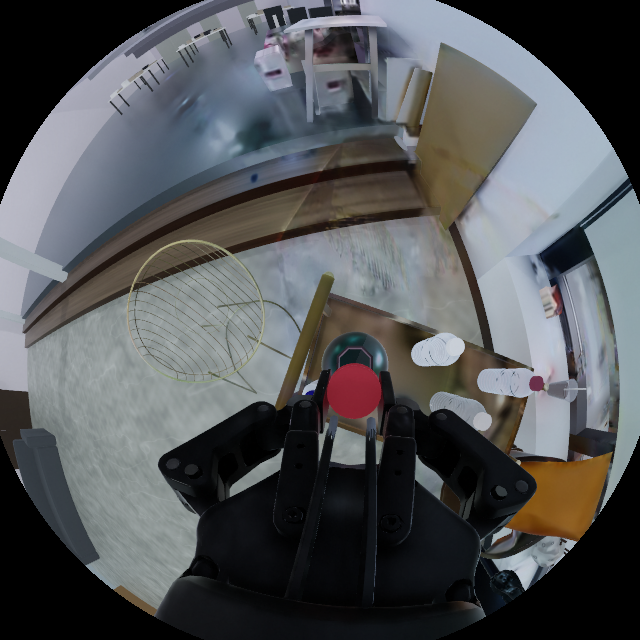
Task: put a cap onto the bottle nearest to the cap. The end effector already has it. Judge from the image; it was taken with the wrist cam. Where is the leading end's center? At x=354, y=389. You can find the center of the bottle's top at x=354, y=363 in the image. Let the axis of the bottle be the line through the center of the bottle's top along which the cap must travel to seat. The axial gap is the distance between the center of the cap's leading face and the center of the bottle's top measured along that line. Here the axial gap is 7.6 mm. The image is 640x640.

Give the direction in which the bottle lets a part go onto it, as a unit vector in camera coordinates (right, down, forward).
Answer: [0.16, 0.19, 0.97]
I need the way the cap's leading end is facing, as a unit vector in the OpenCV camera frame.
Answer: [0.15, 0.20, 0.97]
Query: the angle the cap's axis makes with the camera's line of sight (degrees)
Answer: 5°
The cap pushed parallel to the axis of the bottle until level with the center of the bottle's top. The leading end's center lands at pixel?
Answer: x=354, y=388
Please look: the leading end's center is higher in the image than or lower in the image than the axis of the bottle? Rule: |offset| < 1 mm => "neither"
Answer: lower
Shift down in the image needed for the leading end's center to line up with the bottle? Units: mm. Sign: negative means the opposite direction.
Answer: -16
